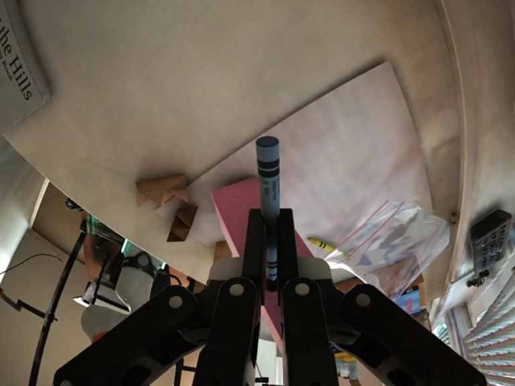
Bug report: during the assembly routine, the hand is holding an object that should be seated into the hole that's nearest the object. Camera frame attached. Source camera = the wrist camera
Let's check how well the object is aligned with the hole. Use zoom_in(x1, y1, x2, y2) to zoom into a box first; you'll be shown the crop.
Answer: zoom_in(210, 210, 310, 310)
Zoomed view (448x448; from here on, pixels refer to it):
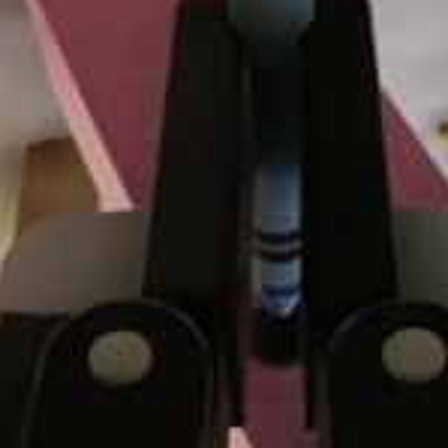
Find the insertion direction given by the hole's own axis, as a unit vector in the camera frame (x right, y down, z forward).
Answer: [0.07, 0.70, 0.71]
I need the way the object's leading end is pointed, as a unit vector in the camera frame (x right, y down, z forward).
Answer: [0.06, 0.77, 0.64]
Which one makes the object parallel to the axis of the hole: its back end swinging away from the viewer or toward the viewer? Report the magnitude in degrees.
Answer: 5° toward
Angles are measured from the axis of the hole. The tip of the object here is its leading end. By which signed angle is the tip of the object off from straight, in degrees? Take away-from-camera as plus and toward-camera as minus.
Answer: -5°
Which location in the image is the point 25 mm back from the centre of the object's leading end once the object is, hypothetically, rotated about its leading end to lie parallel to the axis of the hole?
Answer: (278, 223)
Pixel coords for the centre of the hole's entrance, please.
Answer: (280, 334)
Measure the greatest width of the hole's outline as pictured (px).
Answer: 62
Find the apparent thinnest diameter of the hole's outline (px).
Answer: 55
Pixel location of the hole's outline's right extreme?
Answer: (311, 332)
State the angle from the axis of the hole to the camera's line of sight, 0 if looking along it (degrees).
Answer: 23
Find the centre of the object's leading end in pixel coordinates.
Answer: (281, 309)
